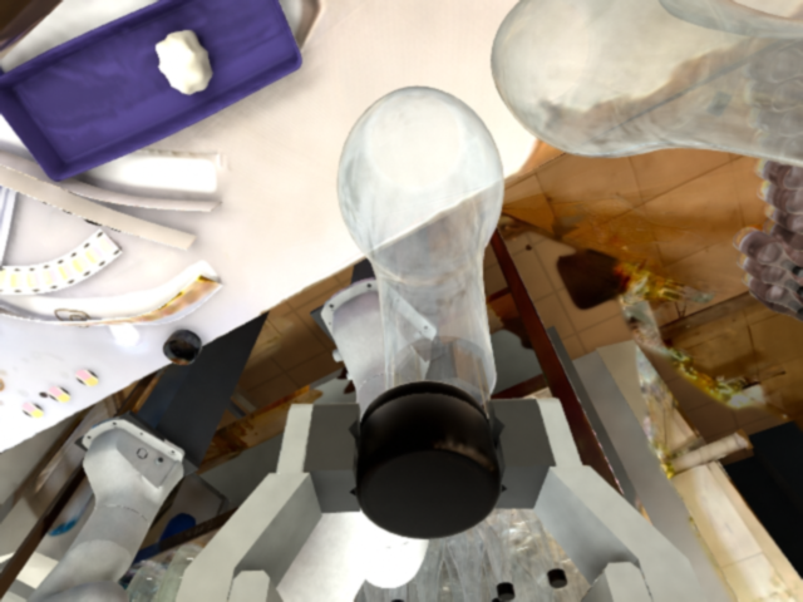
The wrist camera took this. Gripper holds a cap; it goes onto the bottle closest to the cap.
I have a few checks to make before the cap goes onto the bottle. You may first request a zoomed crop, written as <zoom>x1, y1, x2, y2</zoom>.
<zoom>320, 280, 560, 520</zoom>
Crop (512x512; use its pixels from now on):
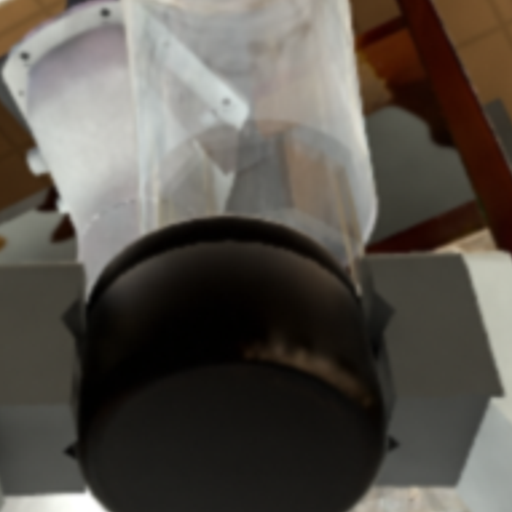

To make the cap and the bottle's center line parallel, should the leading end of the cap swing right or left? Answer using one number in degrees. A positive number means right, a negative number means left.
+1

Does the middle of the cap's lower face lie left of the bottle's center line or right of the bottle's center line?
left

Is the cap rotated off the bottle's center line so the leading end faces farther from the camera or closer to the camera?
farther
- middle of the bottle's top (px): [264, 289]
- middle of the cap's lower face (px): [222, 323]
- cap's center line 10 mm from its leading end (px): [227, 395]
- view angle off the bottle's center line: 46°
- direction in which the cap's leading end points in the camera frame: [-0.01, -0.47, 0.88]
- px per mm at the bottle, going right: 8.9
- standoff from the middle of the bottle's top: 4.6 mm
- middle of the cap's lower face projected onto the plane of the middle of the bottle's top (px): [220, 292]
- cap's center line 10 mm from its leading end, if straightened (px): [226, 399]
